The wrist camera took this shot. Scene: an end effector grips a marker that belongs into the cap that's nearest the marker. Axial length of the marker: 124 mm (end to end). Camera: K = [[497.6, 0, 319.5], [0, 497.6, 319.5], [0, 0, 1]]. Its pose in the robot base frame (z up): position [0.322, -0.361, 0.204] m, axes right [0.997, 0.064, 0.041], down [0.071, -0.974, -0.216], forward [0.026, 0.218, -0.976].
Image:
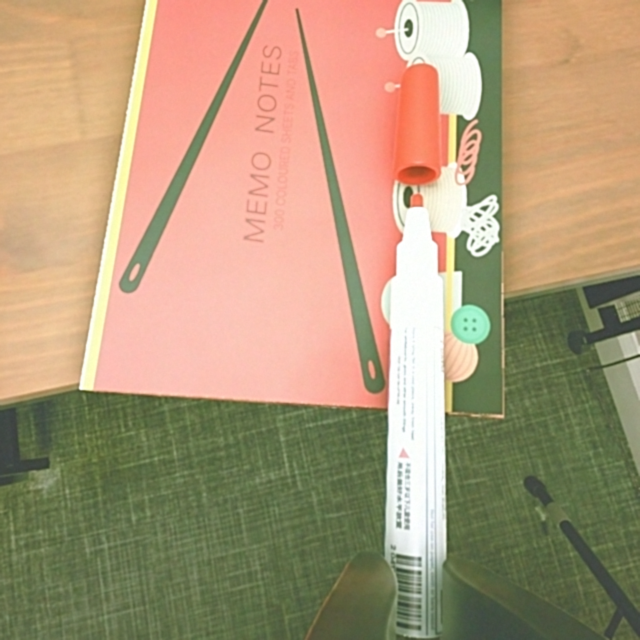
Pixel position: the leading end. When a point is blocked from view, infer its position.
[417, 195]

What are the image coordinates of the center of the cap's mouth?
[416, 174]

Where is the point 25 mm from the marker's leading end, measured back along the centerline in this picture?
[416, 268]

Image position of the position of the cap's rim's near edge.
[417, 165]

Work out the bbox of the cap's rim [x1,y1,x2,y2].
[397, 165, 436, 183]

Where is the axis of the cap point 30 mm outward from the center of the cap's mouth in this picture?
[413, 266]

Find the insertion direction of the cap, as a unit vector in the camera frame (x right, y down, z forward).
[0.07, -0.98, 0.18]

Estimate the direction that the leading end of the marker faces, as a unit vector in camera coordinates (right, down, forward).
[0.06, -0.97, 0.24]

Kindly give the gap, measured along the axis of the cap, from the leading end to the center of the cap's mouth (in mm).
5.1

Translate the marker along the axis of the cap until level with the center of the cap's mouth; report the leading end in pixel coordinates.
[417, 180]

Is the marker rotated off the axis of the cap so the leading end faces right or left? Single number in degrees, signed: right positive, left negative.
-1

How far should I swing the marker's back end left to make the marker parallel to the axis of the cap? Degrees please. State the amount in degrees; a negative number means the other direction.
1

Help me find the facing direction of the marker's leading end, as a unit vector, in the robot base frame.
[-0.01, 1.00, -0.03]

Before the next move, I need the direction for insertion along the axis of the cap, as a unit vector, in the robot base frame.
[0.00, 1.00, 0.04]

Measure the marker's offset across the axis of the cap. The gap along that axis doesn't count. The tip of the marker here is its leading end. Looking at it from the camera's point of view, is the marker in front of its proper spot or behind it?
behind

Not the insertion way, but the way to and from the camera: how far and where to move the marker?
3.8 mm closer to the camera

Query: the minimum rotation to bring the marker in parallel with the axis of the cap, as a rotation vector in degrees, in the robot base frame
[4, 0, 0]

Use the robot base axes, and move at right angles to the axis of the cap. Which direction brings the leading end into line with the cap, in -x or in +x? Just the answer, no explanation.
-x

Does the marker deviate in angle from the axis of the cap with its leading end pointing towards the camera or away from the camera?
Away

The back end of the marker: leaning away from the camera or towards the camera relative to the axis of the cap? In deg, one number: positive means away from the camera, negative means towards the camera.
-4
